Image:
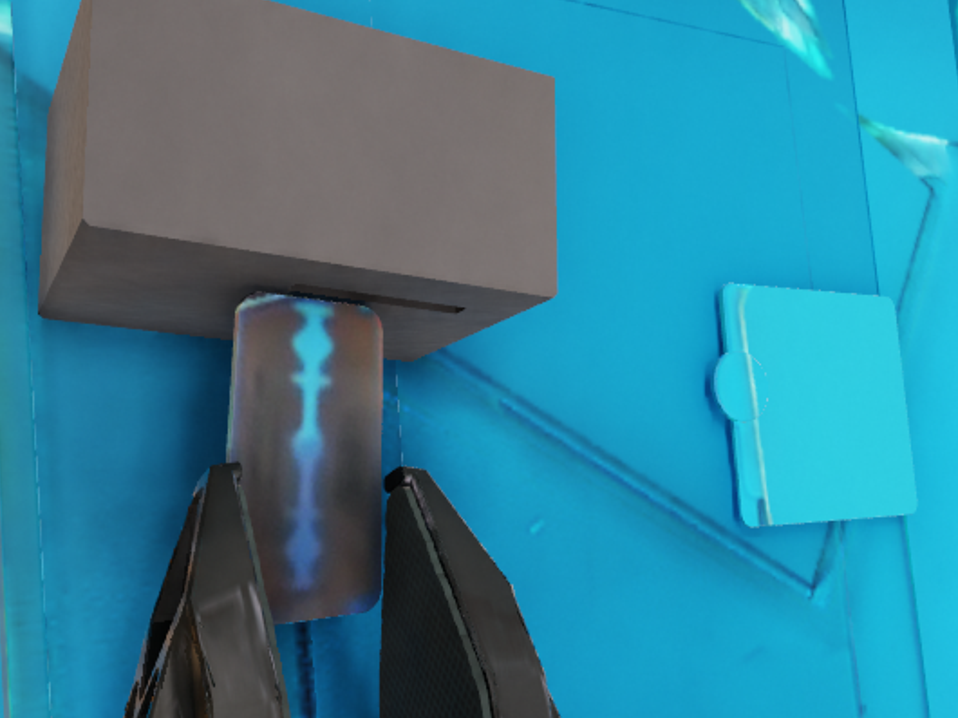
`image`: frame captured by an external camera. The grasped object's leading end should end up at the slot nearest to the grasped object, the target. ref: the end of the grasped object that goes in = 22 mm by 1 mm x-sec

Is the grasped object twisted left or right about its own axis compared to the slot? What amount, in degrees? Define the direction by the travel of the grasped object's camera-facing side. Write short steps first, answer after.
Across its leading end, its midline runs from [242, 287] to [379, 308]
Matched to the slot, that would run from [238, 289] to [384, 307]
So it's rolled about 8° right
So: right, 8°
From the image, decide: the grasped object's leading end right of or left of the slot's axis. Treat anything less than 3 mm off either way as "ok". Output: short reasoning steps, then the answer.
Leading end at [313, 298], slot at [379, 299]
Gap along the axis ≈ 1.0 mm
Pushed straight in, it lands at [313, 291]
Its miss has a component of 65.9 px left
Scale that way ≈ 7.86 px/mm
Offset = 65.9 / 7.86 = 8.4 mm
So: left
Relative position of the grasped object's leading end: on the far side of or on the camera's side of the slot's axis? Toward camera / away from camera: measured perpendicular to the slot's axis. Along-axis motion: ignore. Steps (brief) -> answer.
Leading end at [313, 298], slot at [379, 299]
Gap along the axis ≈ 1.0 mm
Pushed straight in, it lands at [313, 291]
Its miss has a component of 6.8 px towards the camera
Scale that way ≈ 2.26 px/mm
Offset = 6.8 / 2.26 = 3.0 mm
So: camera's side
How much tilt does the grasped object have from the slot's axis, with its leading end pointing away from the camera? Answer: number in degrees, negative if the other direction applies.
-7
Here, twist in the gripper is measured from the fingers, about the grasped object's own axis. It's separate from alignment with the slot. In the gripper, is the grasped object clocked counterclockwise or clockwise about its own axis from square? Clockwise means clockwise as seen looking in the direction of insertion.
clockwise
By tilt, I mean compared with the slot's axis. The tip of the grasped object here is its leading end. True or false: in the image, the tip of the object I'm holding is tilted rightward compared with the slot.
True
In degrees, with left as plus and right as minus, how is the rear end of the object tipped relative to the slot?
+2°
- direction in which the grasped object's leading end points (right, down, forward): [0.04, -1.00, 0.01]
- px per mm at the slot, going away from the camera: 2.2
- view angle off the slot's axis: 74°
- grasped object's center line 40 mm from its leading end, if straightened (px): [308, 620]
